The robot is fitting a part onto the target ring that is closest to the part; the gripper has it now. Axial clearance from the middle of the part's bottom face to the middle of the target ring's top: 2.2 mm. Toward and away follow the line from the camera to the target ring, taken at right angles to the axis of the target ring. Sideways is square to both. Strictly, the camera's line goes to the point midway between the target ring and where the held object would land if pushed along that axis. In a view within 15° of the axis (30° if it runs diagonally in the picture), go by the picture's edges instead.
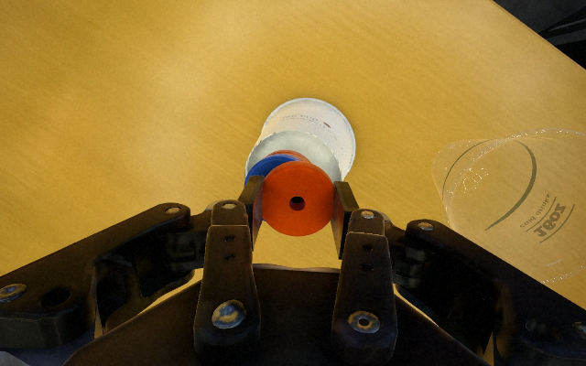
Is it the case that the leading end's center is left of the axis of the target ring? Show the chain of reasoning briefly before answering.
Leading end at [297, 195], target ring at [278, 192]
Gap along the axis ≈ 2.2 mm
Pushed straight on, it lands at [298, 194]
Its miss has a component of 18.4 px right
Scale that way ≈ 1.95 px/mm
Offset = 18.4 / 1.95 = 9.4 mm
So: No

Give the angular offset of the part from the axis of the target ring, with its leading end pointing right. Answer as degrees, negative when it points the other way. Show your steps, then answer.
Leading end at [297, 195]
10 mm back along its center line: [297, 203]
If it were straight, that would be at [295, 202]
The difference has a component of 2.5 px right
At about 2.11 px/mm, that's 2.5 / 2.11 = 1.2 mm
Its tail end leans asin(1.2 / 10) = 7° that way, so its leading end points left
So: -7
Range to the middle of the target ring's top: 16.1 cm
